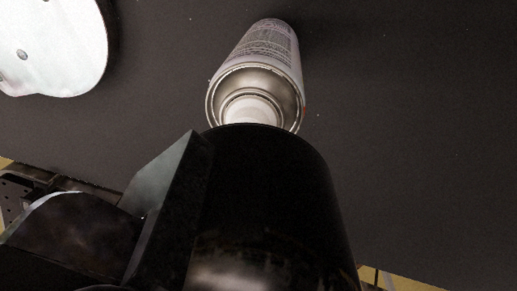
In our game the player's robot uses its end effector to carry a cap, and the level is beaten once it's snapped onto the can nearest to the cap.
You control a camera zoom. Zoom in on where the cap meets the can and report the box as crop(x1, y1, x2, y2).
crop(170, 51, 410, 291)
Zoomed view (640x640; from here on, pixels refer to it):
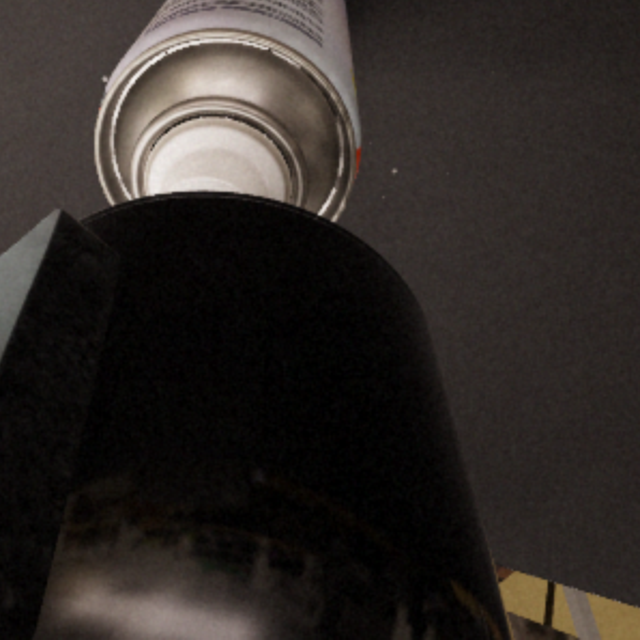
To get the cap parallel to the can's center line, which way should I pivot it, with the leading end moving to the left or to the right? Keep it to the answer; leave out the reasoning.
Right
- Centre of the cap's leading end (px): [212, 384]
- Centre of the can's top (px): [207, 226]
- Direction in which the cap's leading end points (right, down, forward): [0.04, -0.54, 0.84]
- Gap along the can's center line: 35.3 mm
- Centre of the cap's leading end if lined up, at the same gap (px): [168, 375]
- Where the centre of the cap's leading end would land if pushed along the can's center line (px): [240, 233]
